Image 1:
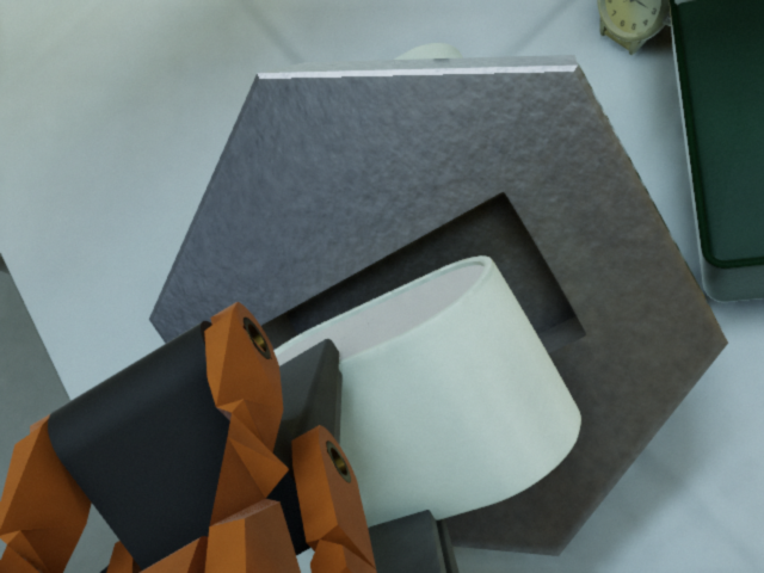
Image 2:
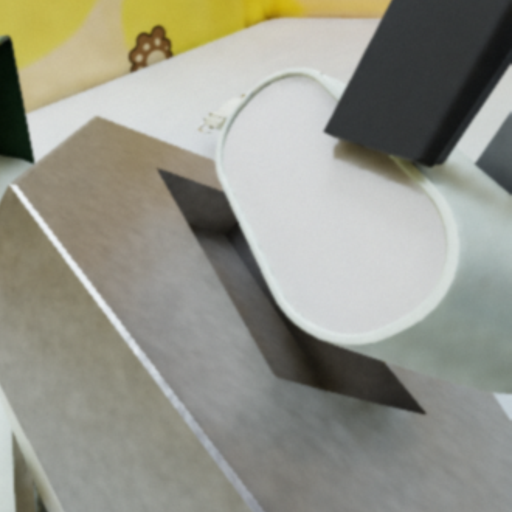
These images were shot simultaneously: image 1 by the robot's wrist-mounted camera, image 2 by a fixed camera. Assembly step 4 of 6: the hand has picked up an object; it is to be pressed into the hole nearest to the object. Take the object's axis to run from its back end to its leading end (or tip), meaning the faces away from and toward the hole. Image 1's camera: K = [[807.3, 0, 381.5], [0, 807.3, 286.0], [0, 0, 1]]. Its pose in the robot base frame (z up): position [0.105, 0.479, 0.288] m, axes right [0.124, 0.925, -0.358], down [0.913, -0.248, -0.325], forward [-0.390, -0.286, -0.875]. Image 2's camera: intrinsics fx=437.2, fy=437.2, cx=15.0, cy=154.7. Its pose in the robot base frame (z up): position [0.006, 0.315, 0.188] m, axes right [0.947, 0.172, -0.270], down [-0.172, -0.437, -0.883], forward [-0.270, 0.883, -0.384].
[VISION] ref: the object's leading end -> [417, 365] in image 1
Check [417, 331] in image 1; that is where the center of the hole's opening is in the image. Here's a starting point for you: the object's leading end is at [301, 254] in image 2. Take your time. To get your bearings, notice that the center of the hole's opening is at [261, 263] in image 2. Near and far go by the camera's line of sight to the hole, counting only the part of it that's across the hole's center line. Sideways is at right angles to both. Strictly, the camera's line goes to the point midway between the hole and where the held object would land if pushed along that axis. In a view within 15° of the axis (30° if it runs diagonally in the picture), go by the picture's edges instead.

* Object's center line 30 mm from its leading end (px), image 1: [379, 430]
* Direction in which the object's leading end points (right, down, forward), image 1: [0.32, -0.40, 0.86]
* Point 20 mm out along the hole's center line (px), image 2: [311, 212]
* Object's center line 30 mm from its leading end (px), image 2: [403, 182]
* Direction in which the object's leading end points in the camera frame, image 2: [-0.40, 0.70, 0.59]
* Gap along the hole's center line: 8.2 mm
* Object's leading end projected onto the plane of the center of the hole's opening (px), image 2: [281, 274]
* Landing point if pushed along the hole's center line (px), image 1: [422, 352]
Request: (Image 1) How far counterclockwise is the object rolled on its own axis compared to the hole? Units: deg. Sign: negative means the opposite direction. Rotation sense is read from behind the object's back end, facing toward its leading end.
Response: -1
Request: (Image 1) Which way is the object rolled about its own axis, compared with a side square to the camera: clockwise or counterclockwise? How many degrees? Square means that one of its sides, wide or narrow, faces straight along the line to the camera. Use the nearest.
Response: Clockwise, 33°
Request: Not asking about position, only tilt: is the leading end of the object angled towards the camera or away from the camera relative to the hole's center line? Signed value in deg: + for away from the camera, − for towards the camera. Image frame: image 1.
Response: -8
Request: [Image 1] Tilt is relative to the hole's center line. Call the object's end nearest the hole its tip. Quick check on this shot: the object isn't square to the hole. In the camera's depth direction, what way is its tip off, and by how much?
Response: Toward the camera, 8°
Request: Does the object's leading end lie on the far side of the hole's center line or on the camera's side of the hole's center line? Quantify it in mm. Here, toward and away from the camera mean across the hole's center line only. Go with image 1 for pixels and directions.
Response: Far side, 5.2 mm
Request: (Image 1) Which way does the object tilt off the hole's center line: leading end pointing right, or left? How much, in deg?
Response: Right, 5°
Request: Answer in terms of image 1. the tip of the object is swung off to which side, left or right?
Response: right
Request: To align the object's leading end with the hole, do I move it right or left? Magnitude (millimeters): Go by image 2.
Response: Left, 5.2 mm
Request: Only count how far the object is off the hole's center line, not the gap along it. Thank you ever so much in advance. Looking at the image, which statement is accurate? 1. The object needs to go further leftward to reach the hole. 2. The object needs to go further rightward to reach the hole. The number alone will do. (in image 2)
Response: 1
